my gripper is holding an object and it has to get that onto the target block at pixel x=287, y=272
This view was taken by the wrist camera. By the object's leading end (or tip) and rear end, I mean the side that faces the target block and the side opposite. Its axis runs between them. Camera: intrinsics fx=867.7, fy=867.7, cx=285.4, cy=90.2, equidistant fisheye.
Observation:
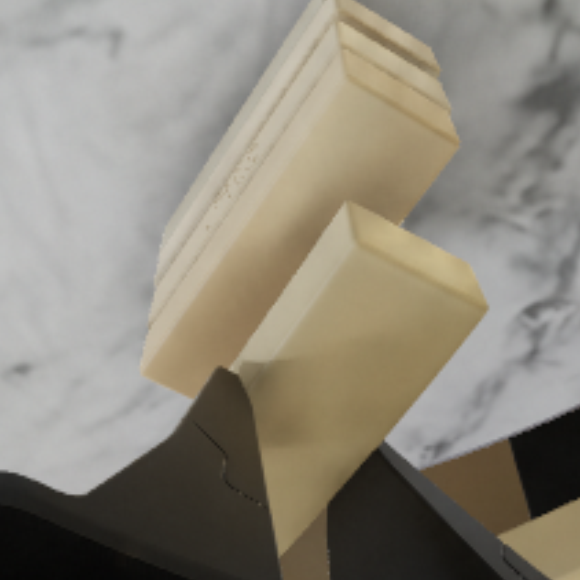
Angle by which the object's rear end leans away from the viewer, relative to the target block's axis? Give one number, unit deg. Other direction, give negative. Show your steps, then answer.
Leading end at (288, 398)
10 mm back along its center line: (289, 435)
If it were straight, that would be at (288, 438)
The difference has a component of 2.9 px toward the viewer
At about 4.26 px/mm, that's 2.9 / 4.26 = 0.7 mm
Its rear end leans asin(0.7 / 10) = 4° that way, so its leading end points away from the viewer
Answer: -4
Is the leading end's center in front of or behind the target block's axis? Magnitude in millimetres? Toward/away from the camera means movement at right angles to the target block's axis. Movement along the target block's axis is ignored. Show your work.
Leading end at (288, 398), target block at (287, 272)
Gap along the axis ≈ 14.9 mm
Pushed straight on, it lands at (287, 345)
Its miss has a component of 73.8 px away from the viewer
Scale that way ≈ 4.4 px/mm
Offset = 73.8 / 4.4 = 16.8 mm
Answer: Behind, 16.8 mm
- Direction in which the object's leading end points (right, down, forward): [-0.03, -0.30, 0.95]
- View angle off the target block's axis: 34°
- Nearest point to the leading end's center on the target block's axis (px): (288, 322)
